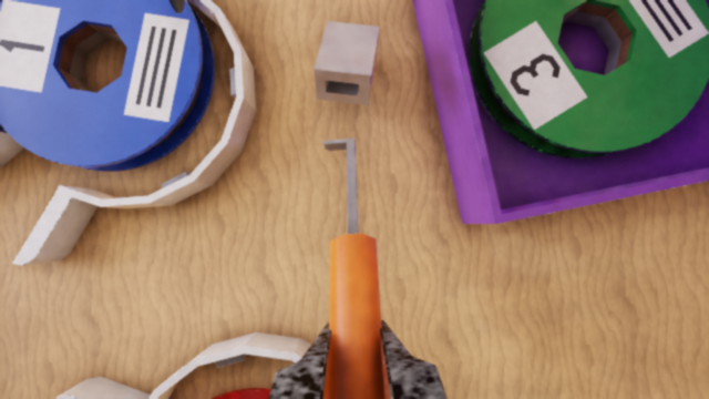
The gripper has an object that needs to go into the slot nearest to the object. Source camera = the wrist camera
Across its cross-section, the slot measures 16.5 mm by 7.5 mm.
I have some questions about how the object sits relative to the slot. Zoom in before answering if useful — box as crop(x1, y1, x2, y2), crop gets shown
crop(210, 20, 460, 270)
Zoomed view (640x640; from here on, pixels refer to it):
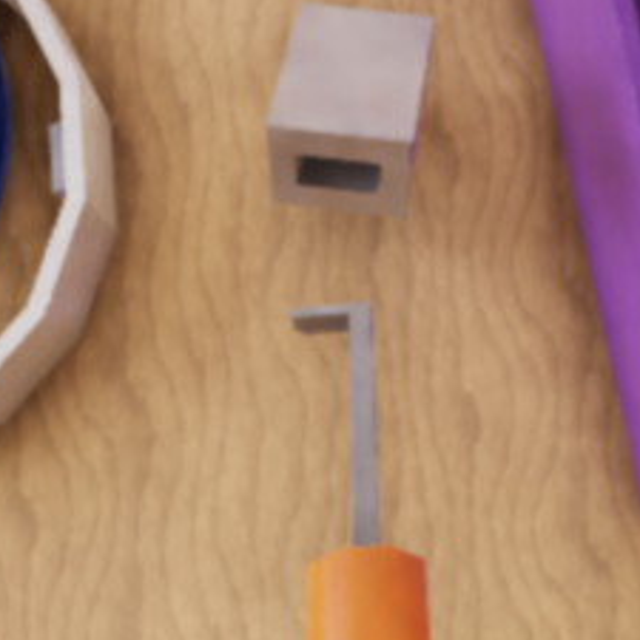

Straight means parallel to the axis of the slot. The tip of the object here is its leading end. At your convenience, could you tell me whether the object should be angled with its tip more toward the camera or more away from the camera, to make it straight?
Toward

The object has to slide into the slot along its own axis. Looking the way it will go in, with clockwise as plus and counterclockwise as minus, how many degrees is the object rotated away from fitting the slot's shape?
-5°
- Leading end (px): [331, 313]
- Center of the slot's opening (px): [337, 174]
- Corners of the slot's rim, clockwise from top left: [294, 154], [381, 164], [379, 194], [296, 184]
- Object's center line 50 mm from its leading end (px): [333, 572]
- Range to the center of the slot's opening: 18.8 cm
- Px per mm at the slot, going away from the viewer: 4.0
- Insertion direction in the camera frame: [0.13, -0.85, 0.52]
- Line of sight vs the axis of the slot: 43 degrees
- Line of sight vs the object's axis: 50 degrees
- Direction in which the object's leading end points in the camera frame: [-0.03, -0.85, 0.52]
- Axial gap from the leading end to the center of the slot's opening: 32.2 mm
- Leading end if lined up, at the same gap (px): [309, 301]
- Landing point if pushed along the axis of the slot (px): [357, 185]
